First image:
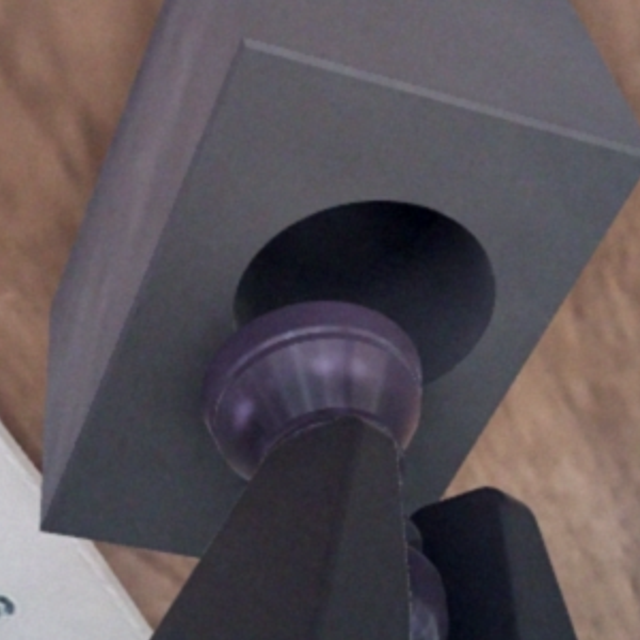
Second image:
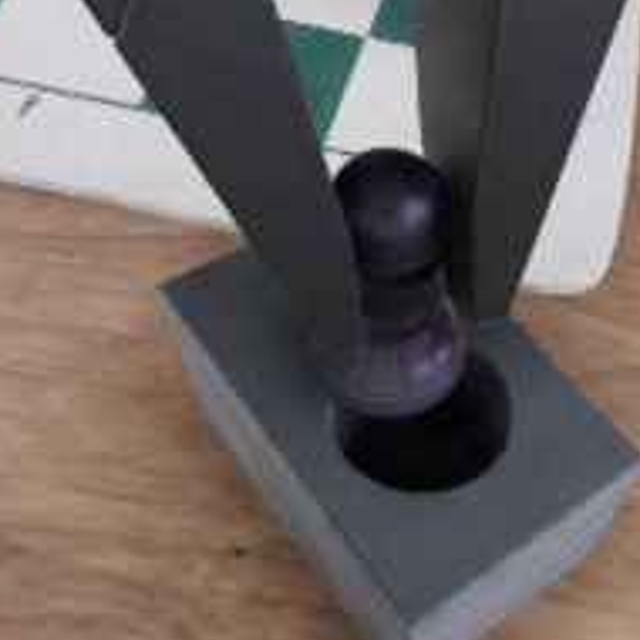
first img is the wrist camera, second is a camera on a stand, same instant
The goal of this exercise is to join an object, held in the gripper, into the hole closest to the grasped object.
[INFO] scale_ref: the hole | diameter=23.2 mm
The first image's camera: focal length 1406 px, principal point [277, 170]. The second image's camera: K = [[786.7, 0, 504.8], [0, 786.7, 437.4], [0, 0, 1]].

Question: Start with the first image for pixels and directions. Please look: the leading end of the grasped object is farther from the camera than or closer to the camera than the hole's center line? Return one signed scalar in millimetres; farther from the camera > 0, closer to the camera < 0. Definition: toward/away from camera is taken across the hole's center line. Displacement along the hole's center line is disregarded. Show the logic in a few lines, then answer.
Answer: The first image: leading end at [311, 387], hole at [364, 307]
The second image: leading end at [387, 349], hole at [421, 409]
Let g be the gap along the axis, d the offset away from the first image's camera, and s the offset to the right in the first image
s ≈ -6.0 mm
In the first image it looks 5.9 mm out along the axis: 0.67 g + 0.74 d + 0.03 s = 5.9
In the second image it looks -5.0 mm across the axis (right is positive): -0.94 d - 0.34 s = -5.0
Solving: g = 0.8 mm, d = 7.5 mm
=> 7.5
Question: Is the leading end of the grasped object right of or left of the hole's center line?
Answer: left
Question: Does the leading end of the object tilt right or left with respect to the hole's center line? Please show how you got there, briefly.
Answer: Leading end at [311, 387]
10 mm back along its center line: [330, 466]
If it were straight, that would be at [325, 470]
The difference has a component of 5.5 px right
At about 11.89 px/mm, that's 5.5 / 11.89 = 0.5 mm
Its tail end leans asin(0.5 / 10) = 3° that way, so its leading end points left
=> left
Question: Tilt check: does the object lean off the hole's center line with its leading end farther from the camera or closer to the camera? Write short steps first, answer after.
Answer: Leading end at [311, 387]
10 mm back along its center line: [330, 466]
If it were straight, that would be at [325, 470]
The difference has a component of 2.2 px closer to the camera
At about 8.17 px/mm, that's 2.2 / 8.17 = 0.3 mm
Its tail end leans asin(0.3 / 10) = 2° that way, so its leading end points farther from the camera
=> farther
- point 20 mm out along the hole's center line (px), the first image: [404, 480]
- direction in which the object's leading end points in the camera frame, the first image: [-0.14, -0.54, 0.83]
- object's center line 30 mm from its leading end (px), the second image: [389, 179]
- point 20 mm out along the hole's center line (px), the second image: [429, 309]
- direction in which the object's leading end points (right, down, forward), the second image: [-0.14, 0.44, 0.89]
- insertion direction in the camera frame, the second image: [-0.13, 0.49, 0.86]
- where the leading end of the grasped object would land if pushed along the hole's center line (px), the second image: [387, 353]
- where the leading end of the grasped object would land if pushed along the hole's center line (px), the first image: [310, 381]
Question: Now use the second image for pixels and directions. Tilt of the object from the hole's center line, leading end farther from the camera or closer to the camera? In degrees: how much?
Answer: farther, 3 degrees
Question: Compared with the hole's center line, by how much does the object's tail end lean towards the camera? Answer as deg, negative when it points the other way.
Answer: 3
